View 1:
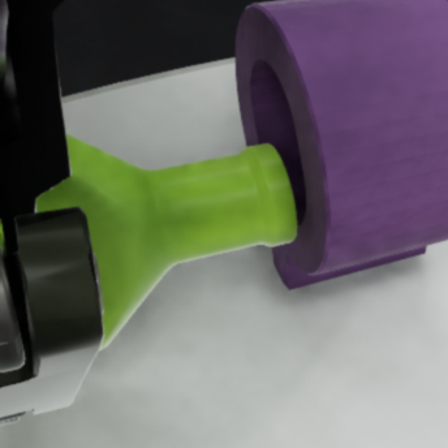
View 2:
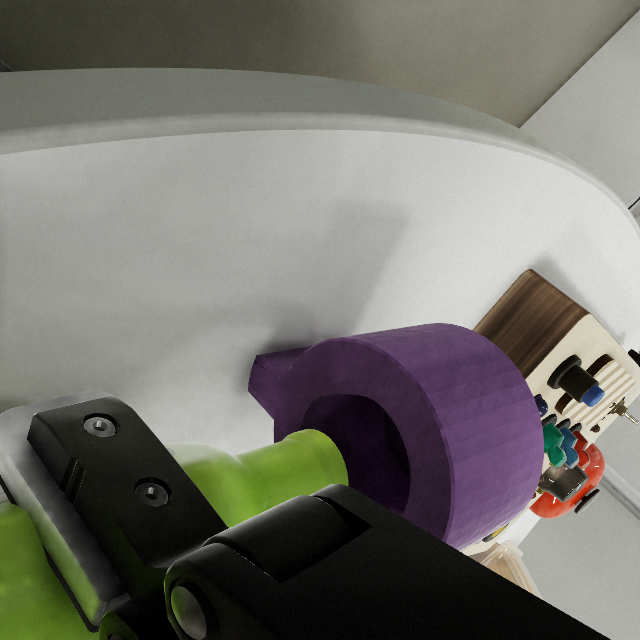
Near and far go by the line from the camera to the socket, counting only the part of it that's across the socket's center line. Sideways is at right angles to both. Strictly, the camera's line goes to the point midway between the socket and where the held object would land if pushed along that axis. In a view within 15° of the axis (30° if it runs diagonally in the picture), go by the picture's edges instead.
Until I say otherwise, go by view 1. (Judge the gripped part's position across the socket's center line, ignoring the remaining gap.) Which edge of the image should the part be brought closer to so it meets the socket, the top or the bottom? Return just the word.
top
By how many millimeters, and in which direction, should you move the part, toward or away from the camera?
1.3 mm away from the camera
